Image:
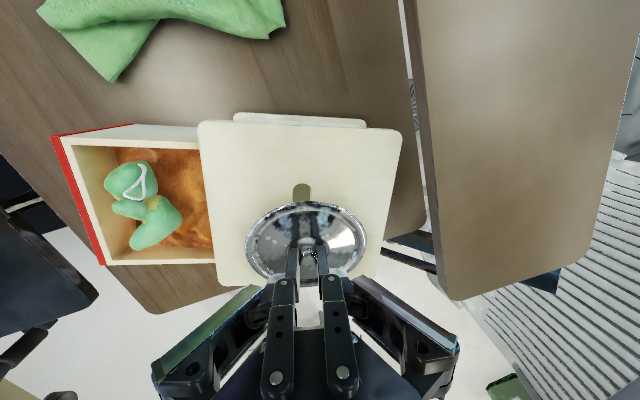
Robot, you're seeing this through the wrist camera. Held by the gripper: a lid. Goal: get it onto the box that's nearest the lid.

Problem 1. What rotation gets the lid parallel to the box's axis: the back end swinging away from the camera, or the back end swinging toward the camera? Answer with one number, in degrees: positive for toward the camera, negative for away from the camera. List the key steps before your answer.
If it were straight, the lid would be seen about 36° from end-on
It's seen about 47° from end-on
Its back end leans 47 - 36 = 11° away from the camera, so its leading end points toward the camera
Final answer: 11
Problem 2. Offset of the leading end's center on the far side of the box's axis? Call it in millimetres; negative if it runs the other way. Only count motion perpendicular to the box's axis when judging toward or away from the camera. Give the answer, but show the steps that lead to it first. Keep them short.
Leading end at (307, 248), box at (302, 216)
Gap along the axis ≈ 14.5 mm
Pushed straight on, it lands at (306, 239)
Its miss has a component of 22.5 px away from the camera
Scale that way ≈ 1.0 px/mm
Offset = 22.5 / 1.0 = 22.5 mm
Final answer: 22.5
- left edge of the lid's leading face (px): (246, 255)
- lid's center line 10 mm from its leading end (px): (307, 258)
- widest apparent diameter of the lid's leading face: 122 px
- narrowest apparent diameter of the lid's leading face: 84 px
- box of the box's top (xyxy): [193, 119, 405, 287]
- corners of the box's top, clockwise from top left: (193, 119), (405, 130), (375, 282), (218, 287)
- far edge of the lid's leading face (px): (311, 284)
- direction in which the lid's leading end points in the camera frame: [-0.10, -0.58, 0.81]
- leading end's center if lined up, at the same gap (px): (303, 225)
